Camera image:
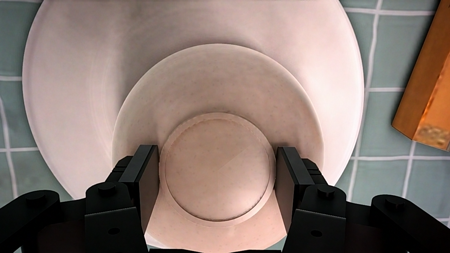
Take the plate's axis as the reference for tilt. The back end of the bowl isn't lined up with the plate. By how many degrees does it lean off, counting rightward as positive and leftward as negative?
-2°
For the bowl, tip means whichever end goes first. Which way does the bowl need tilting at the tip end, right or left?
Left
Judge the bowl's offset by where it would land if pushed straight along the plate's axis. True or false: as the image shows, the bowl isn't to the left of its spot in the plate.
True
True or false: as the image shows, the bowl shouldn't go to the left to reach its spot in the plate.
False
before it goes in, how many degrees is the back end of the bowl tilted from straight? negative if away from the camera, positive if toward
+12°
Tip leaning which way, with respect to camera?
Away from the camera.
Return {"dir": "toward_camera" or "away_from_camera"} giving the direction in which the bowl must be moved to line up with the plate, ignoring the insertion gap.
{"dir": "toward_camera"}
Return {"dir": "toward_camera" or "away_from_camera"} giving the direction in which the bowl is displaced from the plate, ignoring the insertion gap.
{"dir": "away_from_camera"}
